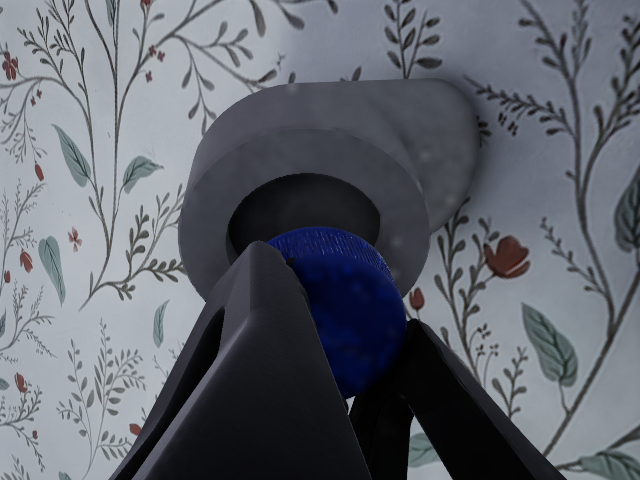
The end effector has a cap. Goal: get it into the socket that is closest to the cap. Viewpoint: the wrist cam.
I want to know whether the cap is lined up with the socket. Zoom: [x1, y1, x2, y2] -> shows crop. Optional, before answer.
[160, 110, 450, 400]
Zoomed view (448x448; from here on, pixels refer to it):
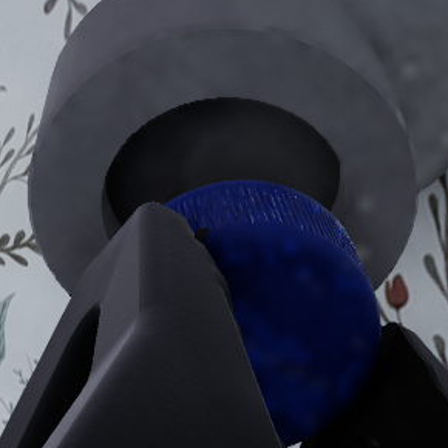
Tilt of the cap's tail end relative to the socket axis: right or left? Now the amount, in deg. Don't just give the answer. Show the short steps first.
Leading end at (236, 295)
10 mm back along its center line: (249, 339)
If it were straight, that would be at (241, 350)
The difference has a component of 9.5 px right
At about 9.01 px/mm, that's 9.5 / 9.01 = 1.1 mm
Its tail end leans asin(1.1 / 10) = 6° that way, so its leading end points left
Answer: right, 6°
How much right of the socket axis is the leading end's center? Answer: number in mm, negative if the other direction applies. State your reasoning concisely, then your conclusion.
Leading end at (236, 295), socket at (225, 208)
Gap along the axis ≈ 14.8 mm
Pushed straight in, it lands at (231, 227)
Its miss has a component of 4.6 px right
Scale that way ≈ 7.64 px/mm
Offset = 4.6 / 7.64 = 0.6 mm
Answer: 0.6
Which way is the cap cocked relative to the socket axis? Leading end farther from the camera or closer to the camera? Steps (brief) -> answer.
If it were straight, the cap would be seen about 37° from end-on
It's seen about 30° from end-on
Its tail end leans 37 - 30 = 7° closer to the camera, so its leading end points farther from the camera
Answer: farther
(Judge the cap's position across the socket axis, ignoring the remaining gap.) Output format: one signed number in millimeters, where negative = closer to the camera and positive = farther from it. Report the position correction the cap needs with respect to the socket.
-3.1
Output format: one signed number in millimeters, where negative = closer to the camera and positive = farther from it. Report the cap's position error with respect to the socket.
3.1
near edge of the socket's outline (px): (216, 97)
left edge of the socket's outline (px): (102, 217)
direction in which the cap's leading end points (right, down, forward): [-0.15, -0.40, 0.90]
